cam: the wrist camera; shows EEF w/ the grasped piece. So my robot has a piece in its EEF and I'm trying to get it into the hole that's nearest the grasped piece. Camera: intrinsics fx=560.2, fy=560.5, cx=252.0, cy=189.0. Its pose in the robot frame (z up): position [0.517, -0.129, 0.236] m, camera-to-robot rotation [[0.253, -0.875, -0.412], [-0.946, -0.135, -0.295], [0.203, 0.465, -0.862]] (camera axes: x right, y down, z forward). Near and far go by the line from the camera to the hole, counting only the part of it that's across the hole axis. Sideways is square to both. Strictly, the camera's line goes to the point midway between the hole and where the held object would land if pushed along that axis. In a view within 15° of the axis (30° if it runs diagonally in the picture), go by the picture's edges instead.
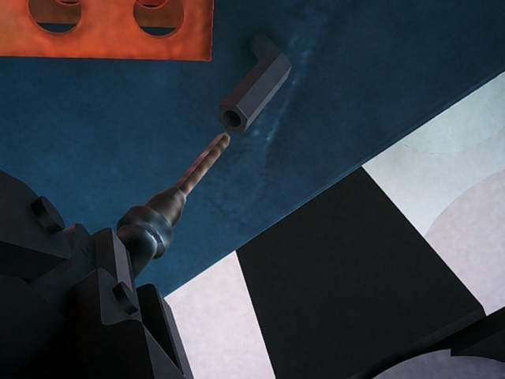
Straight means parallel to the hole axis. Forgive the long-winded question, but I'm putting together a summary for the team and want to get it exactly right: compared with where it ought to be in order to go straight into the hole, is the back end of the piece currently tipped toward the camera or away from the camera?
Toward
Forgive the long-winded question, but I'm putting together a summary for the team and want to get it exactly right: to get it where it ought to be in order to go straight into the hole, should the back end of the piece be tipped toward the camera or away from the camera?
Away
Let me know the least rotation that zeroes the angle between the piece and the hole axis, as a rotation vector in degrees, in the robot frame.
[-2, -5, 2]
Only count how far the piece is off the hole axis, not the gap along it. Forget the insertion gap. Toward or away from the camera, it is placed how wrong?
Too much toward the camera
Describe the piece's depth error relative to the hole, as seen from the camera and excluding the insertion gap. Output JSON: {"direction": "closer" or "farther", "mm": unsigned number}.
{"direction": "closer", "mm": 4.2}
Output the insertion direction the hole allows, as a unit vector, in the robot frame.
[0.39, -0.52, -0.76]
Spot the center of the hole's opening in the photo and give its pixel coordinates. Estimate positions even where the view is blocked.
(231, 118)
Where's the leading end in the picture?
(227, 134)
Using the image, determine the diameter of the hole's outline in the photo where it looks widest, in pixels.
20 px
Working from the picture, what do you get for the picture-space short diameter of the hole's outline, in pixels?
14 px
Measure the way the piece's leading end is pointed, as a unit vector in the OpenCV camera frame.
[0.39, -0.57, 0.73]
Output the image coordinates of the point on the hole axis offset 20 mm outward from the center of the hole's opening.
(202, 153)
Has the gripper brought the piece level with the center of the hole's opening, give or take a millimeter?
no
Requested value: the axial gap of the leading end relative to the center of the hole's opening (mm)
10.7 mm
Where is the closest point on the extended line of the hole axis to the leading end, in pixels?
(216, 136)
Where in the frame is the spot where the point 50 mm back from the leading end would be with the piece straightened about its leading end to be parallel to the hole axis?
(139, 241)
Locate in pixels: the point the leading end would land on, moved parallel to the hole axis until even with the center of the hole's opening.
(242, 116)
